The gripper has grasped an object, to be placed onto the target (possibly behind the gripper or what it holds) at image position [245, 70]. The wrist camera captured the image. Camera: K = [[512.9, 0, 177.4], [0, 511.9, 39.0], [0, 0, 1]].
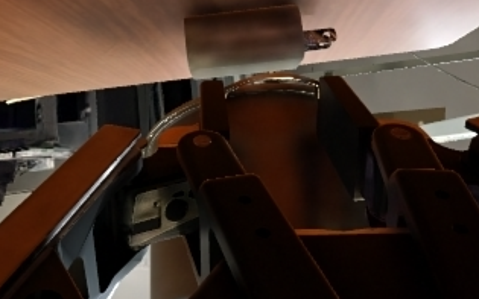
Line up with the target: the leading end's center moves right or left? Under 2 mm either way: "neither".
neither

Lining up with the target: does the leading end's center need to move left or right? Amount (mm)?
0.2 mm right

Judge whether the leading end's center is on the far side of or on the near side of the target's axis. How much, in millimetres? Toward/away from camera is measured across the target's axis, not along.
Unclear from this view: probably between 6.0 mm to the near side and 10.0 mm to the far side. A closer look or another angle would help.

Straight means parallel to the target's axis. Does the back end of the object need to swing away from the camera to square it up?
Yes

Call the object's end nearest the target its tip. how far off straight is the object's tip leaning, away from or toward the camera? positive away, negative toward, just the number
+27.7°

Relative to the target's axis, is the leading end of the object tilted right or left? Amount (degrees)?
1.2 degrees left
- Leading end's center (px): [255, 150]
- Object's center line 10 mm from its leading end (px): [258, 172]
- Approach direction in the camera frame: [-0.09, -0.97, 0.24]
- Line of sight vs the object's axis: 61.5 degrees
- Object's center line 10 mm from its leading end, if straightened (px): [258, 174]
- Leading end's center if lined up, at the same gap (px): [255, 150]
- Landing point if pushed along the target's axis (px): [245, 71]
